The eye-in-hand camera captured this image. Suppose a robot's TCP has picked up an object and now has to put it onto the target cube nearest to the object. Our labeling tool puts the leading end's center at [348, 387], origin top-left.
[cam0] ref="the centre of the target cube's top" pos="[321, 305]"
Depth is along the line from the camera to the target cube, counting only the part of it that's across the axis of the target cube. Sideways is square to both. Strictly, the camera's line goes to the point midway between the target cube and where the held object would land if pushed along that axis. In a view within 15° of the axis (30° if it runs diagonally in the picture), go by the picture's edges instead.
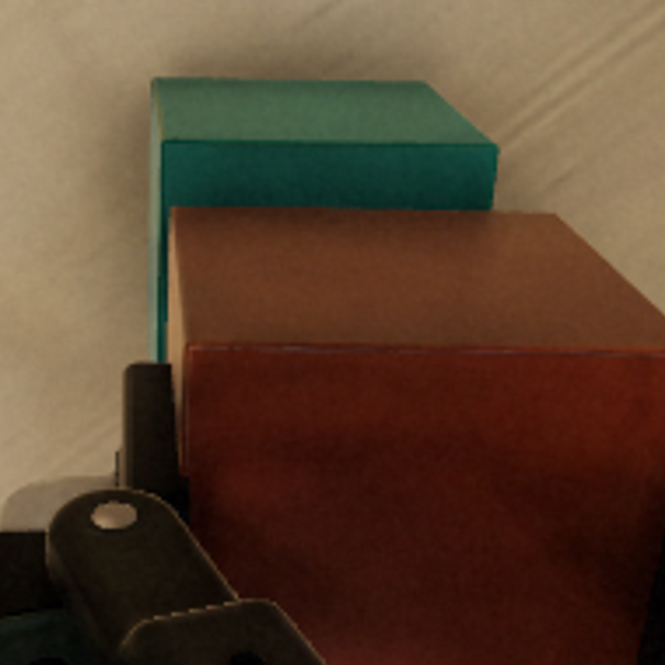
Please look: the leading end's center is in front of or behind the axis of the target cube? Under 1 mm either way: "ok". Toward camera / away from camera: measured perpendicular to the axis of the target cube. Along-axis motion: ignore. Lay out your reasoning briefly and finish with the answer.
Leading end at [348, 387], target cube at [321, 305]
Gap along the axis ≈ 5.8 mm
Pushed straight on, it lands at [342, 371]
Its miss has a component of 68.9 px away from the viewer
Scale that way ≈ 6.67 px/mm
Offset = 68.9 / 6.67 = 10.3 mm
So: Behind

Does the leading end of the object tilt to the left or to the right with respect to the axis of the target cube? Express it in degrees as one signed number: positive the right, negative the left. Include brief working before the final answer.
Leading end at [348, 387]
30 mm back along its center line: [385, 488]
If it were straight, that would be at [388, 489]
The difference has a component of 1.8 px to the left
At about 8.74 px/mm, that's 1.8 / 8.74 = 0.2 mm
Its back end leans asin(0.2 / 30) = 0° that way
So: 0

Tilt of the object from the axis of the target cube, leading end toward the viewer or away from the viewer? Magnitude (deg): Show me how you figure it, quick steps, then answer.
If it were straight, the object would be seen about 25° from end-on
It's seen about 25° from end-on
Its back end leans 25 - 25 = 0°
So: 0°

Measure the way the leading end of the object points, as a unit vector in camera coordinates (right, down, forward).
[-0.01, -0.43, 0.90]

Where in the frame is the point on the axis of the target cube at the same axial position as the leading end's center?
[326, 320]

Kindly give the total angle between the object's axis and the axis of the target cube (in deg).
1
